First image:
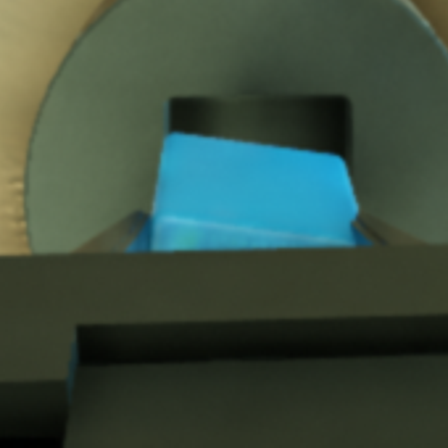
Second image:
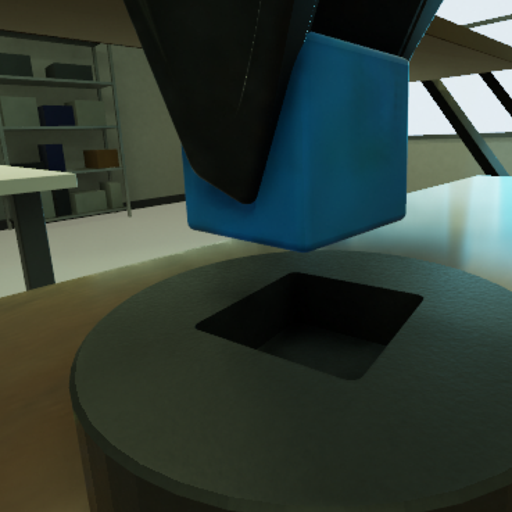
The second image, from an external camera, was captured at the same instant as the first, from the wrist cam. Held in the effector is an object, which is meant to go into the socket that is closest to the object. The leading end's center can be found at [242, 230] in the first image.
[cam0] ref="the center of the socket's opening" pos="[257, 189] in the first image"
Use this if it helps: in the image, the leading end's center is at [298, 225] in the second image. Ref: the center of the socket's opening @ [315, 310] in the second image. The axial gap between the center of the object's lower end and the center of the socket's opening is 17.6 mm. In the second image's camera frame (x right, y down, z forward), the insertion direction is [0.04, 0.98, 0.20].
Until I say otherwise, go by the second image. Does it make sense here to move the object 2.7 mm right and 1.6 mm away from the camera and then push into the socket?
No. Roll the object 9° counterclockwise, as seen from its tail end. Then make that move, and push it straight in.
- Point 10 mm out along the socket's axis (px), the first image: [258, 216]
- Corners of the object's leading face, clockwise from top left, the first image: [165, 128], [345, 153], [320, 333], [138, 308]
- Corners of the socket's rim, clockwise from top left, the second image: [189, 327], [293, 271], [426, 296], [357, 383]
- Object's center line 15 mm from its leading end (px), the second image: [296, 141]
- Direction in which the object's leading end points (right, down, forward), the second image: [0.03, 0.98, 0.19]
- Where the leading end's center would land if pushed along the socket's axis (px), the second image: [301, 314]
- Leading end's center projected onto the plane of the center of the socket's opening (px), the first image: [242, 181]
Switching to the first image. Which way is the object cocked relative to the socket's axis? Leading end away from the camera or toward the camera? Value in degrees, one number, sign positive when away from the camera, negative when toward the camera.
0
